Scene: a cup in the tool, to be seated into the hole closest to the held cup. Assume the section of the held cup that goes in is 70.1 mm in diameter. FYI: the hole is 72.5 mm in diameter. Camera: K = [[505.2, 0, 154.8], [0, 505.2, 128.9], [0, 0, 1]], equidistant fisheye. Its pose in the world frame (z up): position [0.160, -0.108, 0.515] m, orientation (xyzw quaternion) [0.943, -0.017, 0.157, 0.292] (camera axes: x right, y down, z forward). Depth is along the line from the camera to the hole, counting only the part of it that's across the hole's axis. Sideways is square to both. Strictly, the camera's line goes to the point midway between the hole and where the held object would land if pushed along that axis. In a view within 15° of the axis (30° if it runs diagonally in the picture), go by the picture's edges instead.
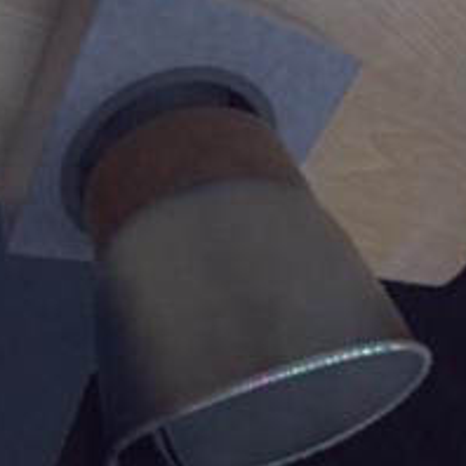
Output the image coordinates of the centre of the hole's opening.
(175, 170)
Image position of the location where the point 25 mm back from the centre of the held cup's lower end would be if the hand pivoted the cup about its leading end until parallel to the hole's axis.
(220, 247)
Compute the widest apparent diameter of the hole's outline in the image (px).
201
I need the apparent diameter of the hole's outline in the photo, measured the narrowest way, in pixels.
146
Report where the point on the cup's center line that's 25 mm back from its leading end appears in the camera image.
(211, 252)
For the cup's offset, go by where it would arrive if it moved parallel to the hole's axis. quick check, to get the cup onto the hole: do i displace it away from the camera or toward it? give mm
away from the camera, 5.8 mm
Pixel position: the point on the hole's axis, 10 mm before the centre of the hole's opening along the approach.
(185, 188)
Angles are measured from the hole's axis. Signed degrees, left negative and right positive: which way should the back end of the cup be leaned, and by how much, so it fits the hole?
+7°
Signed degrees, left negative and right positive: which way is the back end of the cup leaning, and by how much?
-7°
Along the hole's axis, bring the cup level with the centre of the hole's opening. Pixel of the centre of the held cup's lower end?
(171, 159)
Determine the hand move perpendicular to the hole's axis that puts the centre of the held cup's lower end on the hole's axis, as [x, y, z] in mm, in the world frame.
[2.1, -5.4, 0.0]
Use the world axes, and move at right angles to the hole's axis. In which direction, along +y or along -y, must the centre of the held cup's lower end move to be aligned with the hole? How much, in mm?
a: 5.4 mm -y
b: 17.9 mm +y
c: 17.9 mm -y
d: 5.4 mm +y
a
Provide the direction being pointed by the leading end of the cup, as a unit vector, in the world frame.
[0.11, 0.05, -0.99]
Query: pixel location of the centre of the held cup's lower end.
(190, 193)
